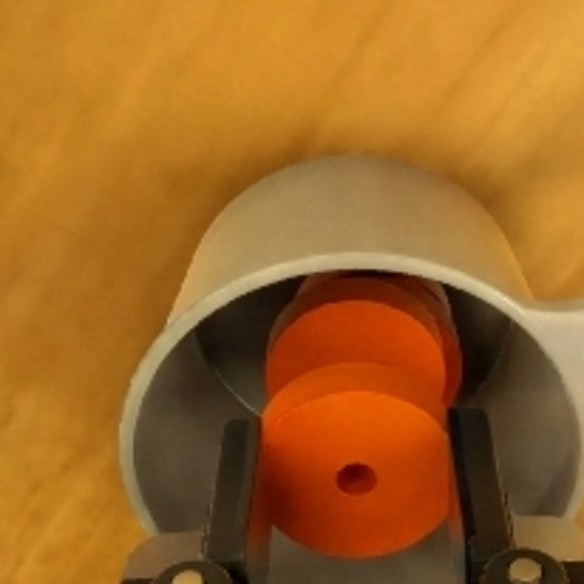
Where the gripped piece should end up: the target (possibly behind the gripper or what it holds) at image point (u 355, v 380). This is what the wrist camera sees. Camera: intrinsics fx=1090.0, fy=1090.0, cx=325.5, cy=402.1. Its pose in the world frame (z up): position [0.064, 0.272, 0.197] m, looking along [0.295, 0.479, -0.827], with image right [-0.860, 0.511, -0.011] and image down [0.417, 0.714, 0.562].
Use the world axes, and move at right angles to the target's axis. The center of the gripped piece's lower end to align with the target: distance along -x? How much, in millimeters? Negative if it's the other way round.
-0.7

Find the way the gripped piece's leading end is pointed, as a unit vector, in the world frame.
[0.01, 0.01, -1.00]

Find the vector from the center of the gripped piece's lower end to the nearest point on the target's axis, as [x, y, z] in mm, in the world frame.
[0.7, 1.7, 0.0]

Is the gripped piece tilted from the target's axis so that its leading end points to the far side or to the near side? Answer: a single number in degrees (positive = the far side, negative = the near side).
0

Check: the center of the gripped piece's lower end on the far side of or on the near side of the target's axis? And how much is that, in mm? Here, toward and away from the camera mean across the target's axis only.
1.9 mm to the near side

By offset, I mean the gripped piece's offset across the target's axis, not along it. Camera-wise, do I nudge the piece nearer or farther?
farther

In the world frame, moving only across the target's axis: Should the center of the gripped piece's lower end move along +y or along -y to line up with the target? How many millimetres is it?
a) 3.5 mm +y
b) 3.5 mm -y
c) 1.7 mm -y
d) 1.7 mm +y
d

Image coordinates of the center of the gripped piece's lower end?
(355, 446)

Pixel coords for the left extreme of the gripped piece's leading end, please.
(255, 448)

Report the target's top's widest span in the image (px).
181

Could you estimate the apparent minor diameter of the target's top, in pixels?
150

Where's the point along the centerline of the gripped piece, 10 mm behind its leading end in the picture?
(356, 480)

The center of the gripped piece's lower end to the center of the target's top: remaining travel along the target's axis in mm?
24.9 mm
